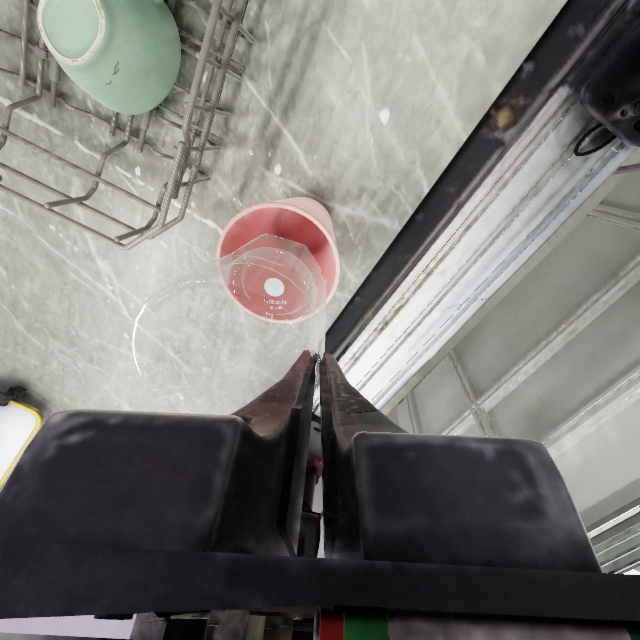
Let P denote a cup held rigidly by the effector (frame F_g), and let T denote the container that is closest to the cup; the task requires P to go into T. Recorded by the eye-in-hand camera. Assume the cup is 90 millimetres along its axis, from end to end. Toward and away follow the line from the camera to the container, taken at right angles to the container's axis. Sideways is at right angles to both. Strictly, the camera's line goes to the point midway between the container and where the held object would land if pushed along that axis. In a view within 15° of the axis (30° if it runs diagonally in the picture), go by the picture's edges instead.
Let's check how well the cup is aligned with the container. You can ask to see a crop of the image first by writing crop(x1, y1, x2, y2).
crop(170, 160, 420, 410)
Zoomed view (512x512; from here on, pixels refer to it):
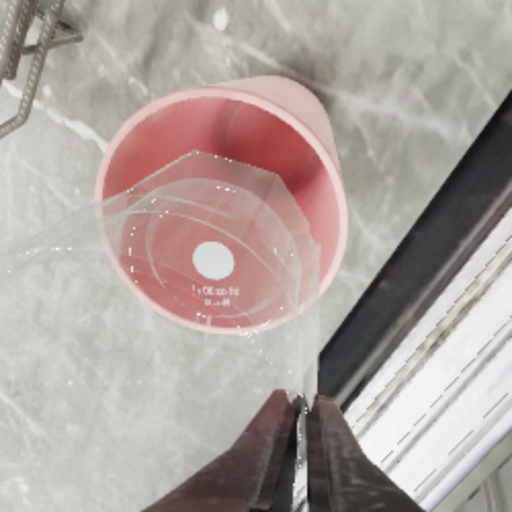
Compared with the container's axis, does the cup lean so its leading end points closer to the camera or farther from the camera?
closer
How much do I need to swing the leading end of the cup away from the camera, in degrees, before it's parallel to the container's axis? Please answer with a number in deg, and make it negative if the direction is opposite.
4
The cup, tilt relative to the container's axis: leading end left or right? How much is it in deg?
0 deg
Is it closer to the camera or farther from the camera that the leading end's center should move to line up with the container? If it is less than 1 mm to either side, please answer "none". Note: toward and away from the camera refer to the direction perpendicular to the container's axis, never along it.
none
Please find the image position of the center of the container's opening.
(219, 221)
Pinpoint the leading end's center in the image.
(218, 252)
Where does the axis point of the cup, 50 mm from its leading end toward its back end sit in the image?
(171, 333)
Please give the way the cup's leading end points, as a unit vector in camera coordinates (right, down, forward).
[0.13, -0.51, 0.85]
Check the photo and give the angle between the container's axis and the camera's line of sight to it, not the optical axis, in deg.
23 deg
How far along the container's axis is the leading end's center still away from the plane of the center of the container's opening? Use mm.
21.1 mm
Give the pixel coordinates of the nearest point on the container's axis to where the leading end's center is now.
(206, 243)
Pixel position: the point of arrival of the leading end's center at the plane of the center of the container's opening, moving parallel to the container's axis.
(231, 229)
